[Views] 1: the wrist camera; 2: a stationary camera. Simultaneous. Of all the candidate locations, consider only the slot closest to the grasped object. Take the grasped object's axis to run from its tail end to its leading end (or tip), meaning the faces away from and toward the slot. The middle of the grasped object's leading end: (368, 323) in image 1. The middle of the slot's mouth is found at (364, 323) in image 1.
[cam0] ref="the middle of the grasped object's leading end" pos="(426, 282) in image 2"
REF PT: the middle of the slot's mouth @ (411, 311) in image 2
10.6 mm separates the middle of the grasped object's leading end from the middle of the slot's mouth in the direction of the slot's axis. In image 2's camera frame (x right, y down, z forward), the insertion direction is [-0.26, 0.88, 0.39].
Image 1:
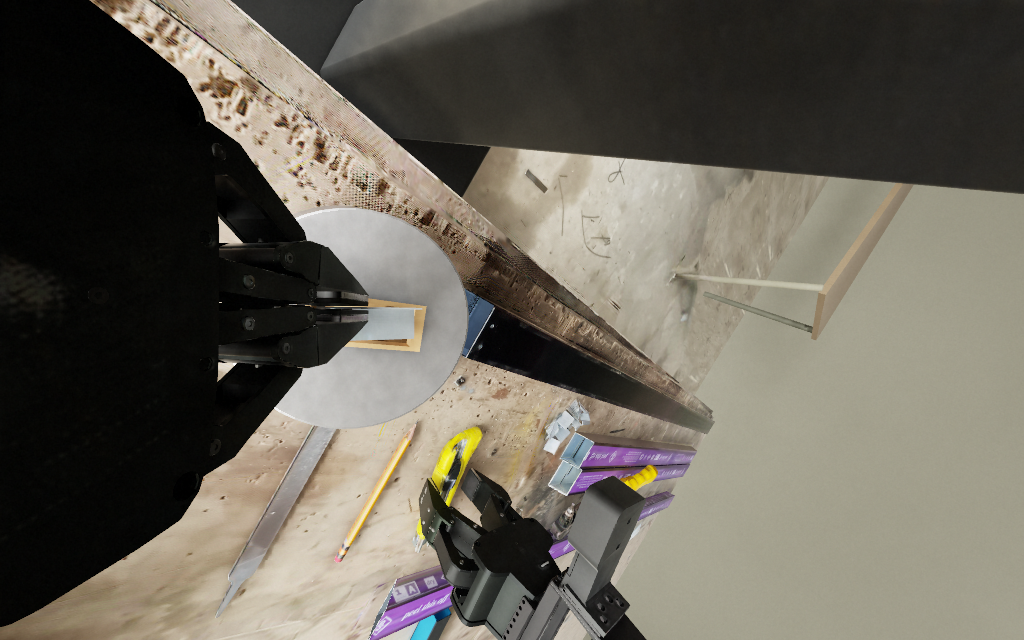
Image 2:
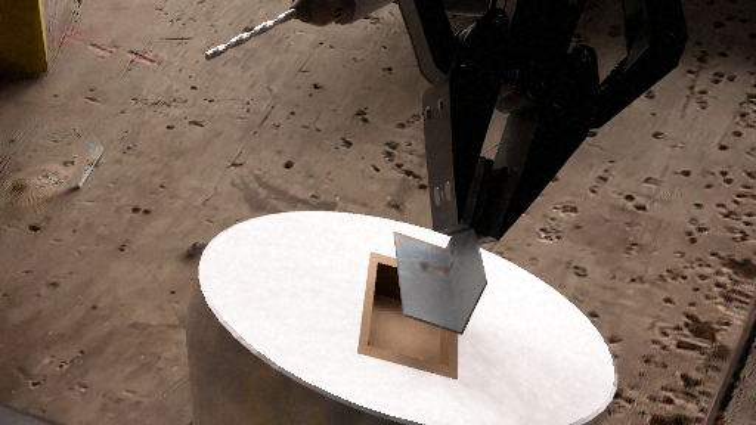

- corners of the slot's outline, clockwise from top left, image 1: (312, 295), (415, 309), (409, 346), (306, 338)
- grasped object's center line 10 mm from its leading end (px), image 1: (371, 324)
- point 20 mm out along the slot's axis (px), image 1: (367, 329)
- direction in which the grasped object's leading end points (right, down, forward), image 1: [-0.50, -0.03, 0.86]
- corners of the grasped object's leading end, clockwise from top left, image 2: (393, 232), (447, 251), (462, 335), (403, 316)
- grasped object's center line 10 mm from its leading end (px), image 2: (440, 252)
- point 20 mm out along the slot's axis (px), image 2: (430, 249)
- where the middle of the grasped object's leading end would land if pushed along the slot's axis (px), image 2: (415, 314)
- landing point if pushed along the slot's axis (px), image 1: (366, 320)

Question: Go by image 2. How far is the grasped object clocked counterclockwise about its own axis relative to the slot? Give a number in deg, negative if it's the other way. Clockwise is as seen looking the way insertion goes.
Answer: 7

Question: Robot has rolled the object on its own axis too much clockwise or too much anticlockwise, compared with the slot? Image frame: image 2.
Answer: anticlockwise

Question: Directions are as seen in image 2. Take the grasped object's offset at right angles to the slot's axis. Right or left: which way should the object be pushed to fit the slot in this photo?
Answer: It should be pushed to the left.

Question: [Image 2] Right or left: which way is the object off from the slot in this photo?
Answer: It's off to the right.

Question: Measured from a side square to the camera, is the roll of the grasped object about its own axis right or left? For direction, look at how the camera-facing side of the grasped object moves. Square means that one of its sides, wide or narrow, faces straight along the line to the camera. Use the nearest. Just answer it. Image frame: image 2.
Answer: right

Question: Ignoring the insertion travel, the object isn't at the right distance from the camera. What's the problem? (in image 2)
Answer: It's too close to the camera.

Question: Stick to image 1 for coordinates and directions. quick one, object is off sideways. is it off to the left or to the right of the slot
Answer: to the right

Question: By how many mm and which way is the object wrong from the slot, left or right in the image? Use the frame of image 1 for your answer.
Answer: 1.2 mm right
